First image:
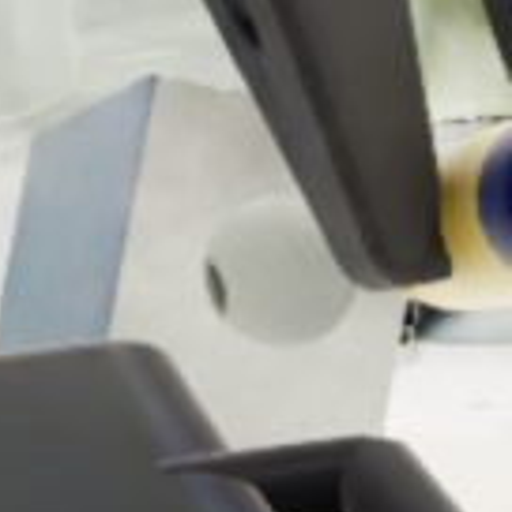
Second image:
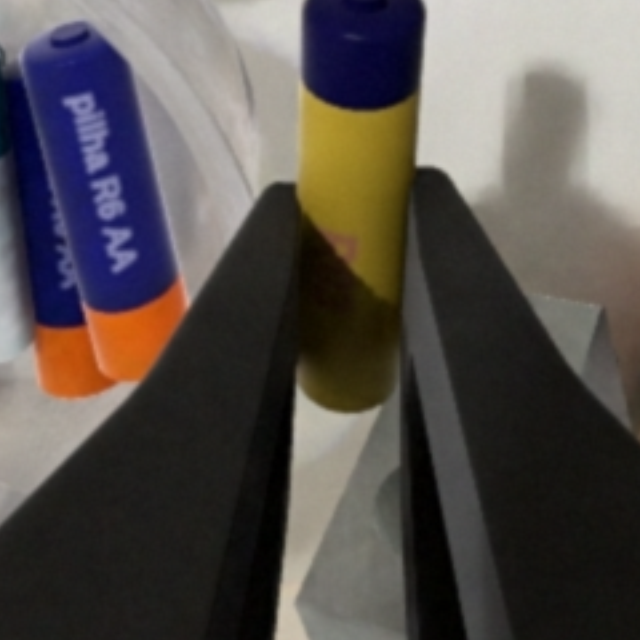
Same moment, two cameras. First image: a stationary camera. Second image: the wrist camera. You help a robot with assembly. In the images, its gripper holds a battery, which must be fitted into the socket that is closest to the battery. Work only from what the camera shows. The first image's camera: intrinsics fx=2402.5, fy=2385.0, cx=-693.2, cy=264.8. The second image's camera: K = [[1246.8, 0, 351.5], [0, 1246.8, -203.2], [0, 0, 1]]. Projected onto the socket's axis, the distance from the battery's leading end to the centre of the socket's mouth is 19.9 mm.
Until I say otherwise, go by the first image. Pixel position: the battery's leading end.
[457, 230]

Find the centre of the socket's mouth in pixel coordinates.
[281, 271]

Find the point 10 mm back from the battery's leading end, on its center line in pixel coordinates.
[489, 222]

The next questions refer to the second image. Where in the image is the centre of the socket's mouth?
[425, 506]

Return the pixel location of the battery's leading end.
[347, 372]

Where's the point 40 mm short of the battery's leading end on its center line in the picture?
[363, 8]

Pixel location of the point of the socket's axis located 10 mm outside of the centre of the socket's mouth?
[403, 438]

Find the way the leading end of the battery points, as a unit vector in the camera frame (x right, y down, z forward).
[-0.03, 0.90, 0.43]

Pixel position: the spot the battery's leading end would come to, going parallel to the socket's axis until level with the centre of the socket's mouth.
[394, 511]

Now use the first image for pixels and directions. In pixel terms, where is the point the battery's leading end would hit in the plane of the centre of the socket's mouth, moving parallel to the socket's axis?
[324, 261]

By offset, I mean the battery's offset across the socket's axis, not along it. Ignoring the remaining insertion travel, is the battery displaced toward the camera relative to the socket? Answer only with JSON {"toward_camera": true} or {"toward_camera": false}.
{"toward_camera": false}

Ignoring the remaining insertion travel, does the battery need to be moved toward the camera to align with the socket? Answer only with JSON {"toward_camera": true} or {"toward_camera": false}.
{"toward_camera": true}

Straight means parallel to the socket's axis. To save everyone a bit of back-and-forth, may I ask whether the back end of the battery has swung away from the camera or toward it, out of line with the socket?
Toward
